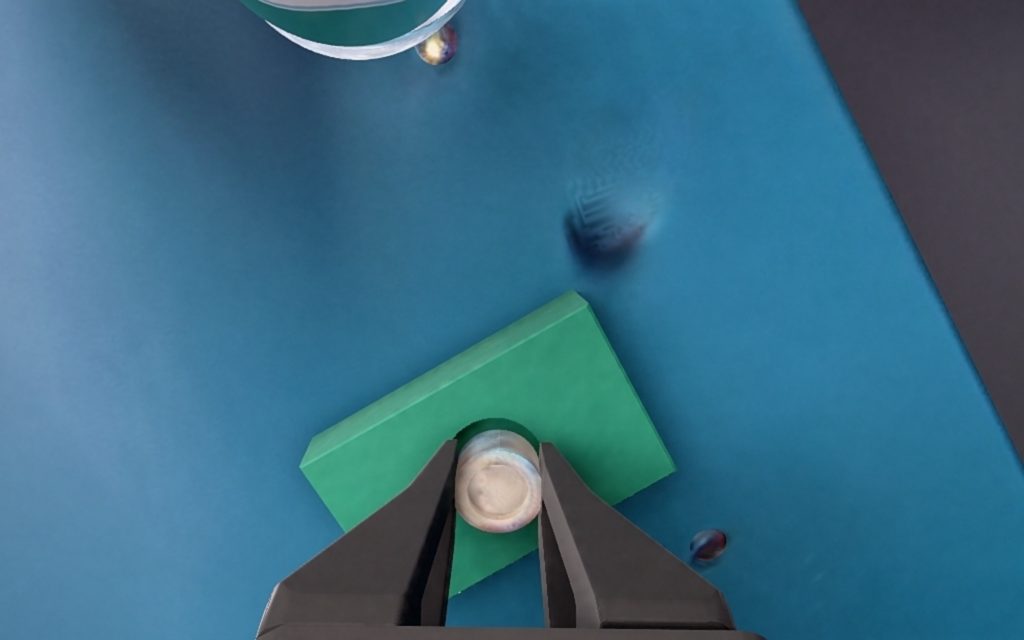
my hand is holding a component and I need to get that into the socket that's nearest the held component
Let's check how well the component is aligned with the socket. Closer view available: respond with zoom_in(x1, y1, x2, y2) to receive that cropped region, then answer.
zoom_in(390, 370, 570, 550)
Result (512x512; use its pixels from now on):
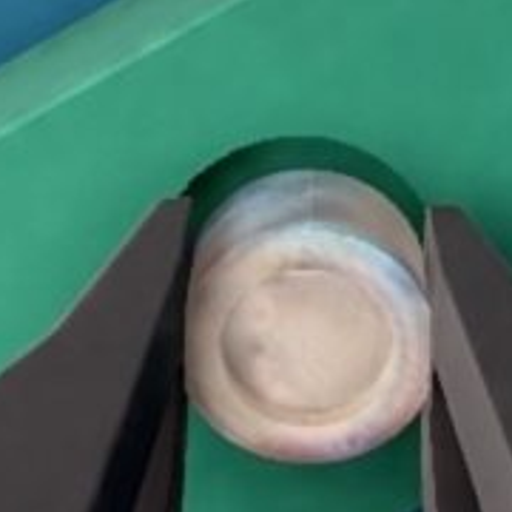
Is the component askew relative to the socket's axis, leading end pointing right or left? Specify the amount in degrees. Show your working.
Leading end at (307, 281)
10 mm back along its center line: (308, 331)
If it were straight, that would be at (318, 330)
The difference has a component of 9.5 px left
At about 11.59 px/mm, that's 9.5 / 11.59 = 0.8 mm
Its back end leans asin(0.8 / 10) = 5° that way, so its leading end points right
So: right, 5 deg
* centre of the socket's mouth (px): (298, 274)
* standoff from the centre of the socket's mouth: 3.1 mm
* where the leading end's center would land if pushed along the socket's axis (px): (305, 267)
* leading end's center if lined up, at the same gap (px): (301, 289)
